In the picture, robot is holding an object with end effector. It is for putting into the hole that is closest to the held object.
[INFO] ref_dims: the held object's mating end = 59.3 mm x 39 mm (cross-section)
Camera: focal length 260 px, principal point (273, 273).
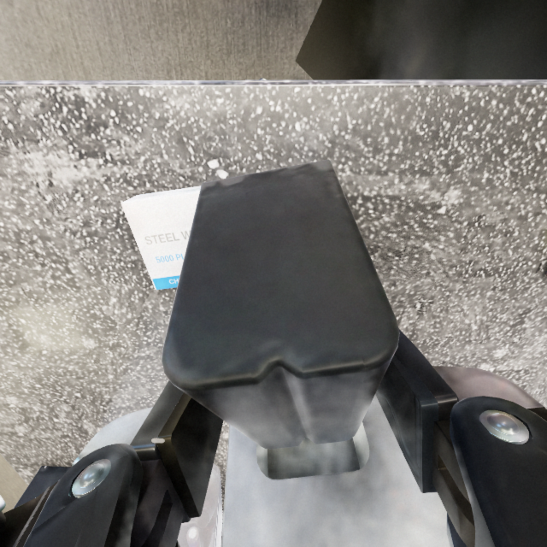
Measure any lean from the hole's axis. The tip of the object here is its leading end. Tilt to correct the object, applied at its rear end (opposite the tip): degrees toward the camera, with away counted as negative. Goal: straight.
-7°
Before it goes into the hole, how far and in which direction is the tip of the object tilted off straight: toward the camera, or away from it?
7° away from the camera
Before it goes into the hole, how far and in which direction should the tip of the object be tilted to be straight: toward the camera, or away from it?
7° toward the camera
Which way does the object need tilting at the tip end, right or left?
Left
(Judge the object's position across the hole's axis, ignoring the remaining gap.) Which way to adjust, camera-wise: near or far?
Near.
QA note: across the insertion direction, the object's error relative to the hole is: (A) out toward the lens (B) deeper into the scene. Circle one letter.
B
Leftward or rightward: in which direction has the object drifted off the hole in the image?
Leftward
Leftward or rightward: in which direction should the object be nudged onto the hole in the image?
Rightward
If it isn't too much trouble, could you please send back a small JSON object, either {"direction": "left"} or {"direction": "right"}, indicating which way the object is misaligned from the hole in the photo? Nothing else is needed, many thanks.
{"direction": "left"}
